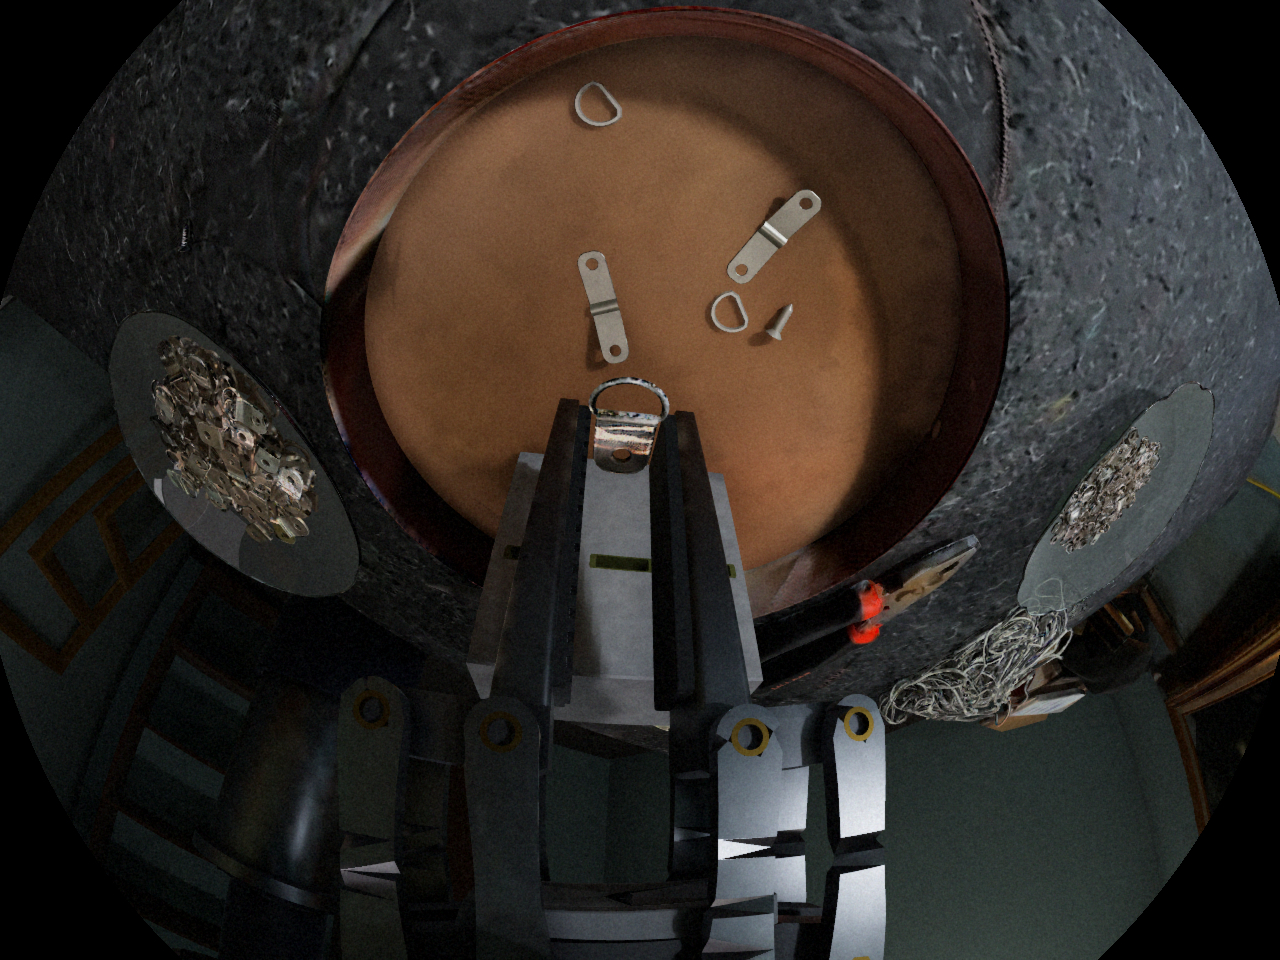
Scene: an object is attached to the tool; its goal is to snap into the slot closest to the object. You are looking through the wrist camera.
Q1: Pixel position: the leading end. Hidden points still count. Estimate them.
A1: (618, 472)
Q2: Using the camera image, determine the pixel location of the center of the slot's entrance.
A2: (622, 563)
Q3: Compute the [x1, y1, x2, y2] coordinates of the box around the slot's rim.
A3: [595, 555, 648, 571]
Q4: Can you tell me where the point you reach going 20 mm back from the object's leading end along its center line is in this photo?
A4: (627, 414)
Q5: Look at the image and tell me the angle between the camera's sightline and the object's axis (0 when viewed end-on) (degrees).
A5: 42°
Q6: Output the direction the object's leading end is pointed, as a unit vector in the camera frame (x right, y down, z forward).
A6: [-0.14, 0.66, 0.74]
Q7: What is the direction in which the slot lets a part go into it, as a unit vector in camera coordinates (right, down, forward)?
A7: [-0.14, 0.74, 0.65]
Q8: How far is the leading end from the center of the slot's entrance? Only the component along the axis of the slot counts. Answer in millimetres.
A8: 32 mm
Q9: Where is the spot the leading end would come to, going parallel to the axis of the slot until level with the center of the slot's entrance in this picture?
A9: (606, 551)
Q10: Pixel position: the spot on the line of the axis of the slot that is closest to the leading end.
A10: (637, 485)
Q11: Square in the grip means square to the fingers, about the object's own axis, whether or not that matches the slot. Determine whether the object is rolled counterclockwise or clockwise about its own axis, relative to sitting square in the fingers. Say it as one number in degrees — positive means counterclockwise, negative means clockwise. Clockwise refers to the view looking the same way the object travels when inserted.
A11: -2
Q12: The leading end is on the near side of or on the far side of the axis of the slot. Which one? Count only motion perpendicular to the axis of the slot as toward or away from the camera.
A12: Far side
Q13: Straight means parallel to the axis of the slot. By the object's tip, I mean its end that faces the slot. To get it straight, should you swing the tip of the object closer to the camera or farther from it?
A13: closer
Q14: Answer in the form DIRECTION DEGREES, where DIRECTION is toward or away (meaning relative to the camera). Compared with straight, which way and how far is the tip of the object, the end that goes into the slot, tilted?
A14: away 7
